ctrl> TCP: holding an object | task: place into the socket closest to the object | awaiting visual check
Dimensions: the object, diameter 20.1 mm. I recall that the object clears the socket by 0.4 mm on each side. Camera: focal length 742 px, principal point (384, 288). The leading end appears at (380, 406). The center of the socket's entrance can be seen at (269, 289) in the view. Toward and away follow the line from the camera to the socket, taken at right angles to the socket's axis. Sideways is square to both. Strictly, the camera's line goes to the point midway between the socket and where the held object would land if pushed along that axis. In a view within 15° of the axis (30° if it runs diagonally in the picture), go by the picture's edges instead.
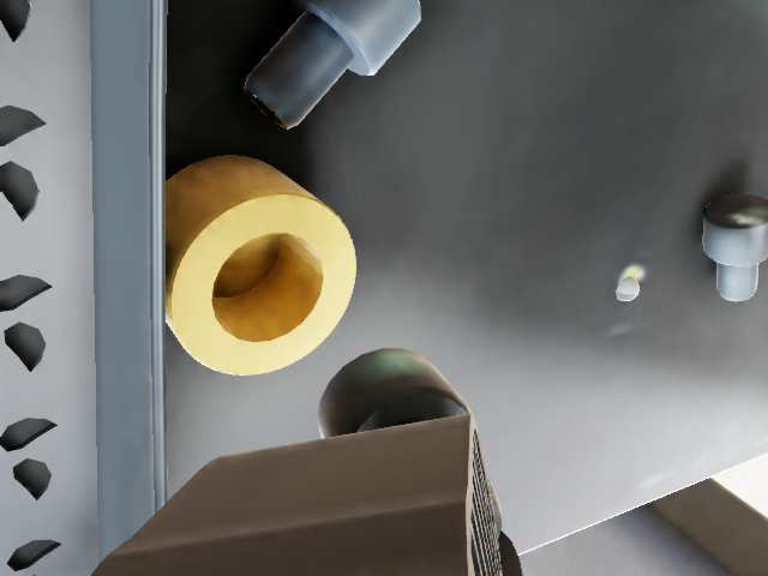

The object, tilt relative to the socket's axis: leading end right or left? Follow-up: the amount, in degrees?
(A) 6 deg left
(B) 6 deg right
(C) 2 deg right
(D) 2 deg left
B
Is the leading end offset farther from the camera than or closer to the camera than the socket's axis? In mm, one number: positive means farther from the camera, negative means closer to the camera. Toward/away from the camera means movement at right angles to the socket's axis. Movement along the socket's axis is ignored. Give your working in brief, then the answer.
Leading end at (380, 406), socket at (269, 289)
Gap along the axis ≈ 30.4 mm
Pushed straight in, it lands at (295, 316)
Its miss has a component of 37.6 px farther from the camera
Scale that way ≈ 4.46 px/mm
Offset = 37.6 / 4.46 = 8.4 mm
=> 8.4
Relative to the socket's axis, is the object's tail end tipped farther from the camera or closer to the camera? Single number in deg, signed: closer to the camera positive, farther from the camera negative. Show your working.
Leading end at (380, 406)
10 mm back along its center line: (402, 439)
If it were straight, that would be at (417, 443)
The difference has a component of 11.0 px closer to the camera
At about 4.47 px/mm, that's 11.0 / 4.47 = 2.5 mm
Its tail end leans asin(2.5 / 10) = 14° that way, so its leading end points farther from the camera
=> 14
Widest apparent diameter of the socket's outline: 120 px
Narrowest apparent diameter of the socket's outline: 97 px
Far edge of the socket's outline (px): (302, 322)
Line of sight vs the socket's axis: 36 deg
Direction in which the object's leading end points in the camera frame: [-0.31, -0.33, 0.89]
